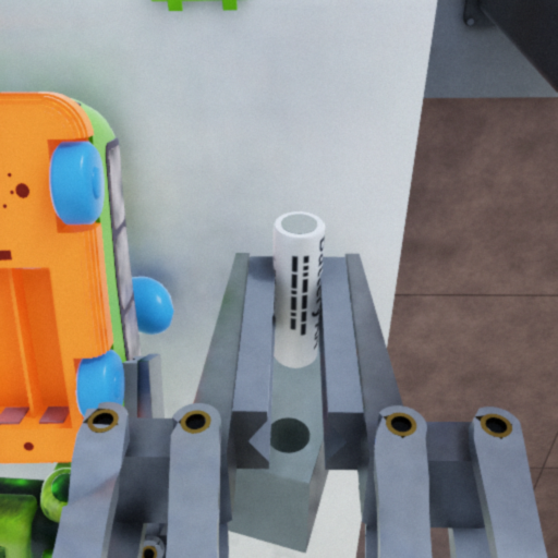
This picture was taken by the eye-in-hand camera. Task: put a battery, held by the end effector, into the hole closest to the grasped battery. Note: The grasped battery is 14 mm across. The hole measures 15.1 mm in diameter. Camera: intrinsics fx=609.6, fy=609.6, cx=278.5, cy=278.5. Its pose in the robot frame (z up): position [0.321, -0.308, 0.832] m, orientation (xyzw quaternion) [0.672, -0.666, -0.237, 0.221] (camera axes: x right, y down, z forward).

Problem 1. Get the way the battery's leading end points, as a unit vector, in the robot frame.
[-1.00, 0.00, 0.01]
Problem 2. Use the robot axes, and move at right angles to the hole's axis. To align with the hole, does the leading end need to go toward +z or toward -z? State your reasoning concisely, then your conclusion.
Move to the right ≈ -1.7 mm, along [0.00, -1.00, 0.01]
Move further from the camera ≈ -4.8 mm, along [0.00, -0.01, -1.00]
z: -1.7 × 0.01 + -4.8 × -1.0 = 4.8 mm
=> +z
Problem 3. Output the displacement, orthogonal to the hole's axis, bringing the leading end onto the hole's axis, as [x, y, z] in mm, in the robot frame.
[0.0, 1.8, 4.8]
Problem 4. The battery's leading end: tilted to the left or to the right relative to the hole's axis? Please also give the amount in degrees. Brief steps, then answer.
Leading end at [295, 356]
50 mm back along its center line: [299, 223]
If it were straight, that would be at [298, 224]
The difference has a component of 0.8 px to the right
At about 3.69 px/mm, that's 0.8 / 3.69 = 0.2 mm
Its rear end leans asin(0.2 / 50) = 0° that way
=> 0 degrees
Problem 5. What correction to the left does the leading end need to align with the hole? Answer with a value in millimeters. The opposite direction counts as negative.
1.7
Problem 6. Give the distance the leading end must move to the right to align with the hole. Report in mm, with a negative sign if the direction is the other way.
-1.7
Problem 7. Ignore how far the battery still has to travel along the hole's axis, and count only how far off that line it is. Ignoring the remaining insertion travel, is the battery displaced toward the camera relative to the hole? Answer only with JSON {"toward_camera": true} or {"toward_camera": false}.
{"toward_camera": false}
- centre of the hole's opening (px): [288, 434]
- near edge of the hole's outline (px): [288, 453]
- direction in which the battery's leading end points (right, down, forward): [-0.01, 0.79, 0.61]
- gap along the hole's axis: 33.9 mm
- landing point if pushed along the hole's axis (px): [293, 424]
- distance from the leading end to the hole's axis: 5.1 mm
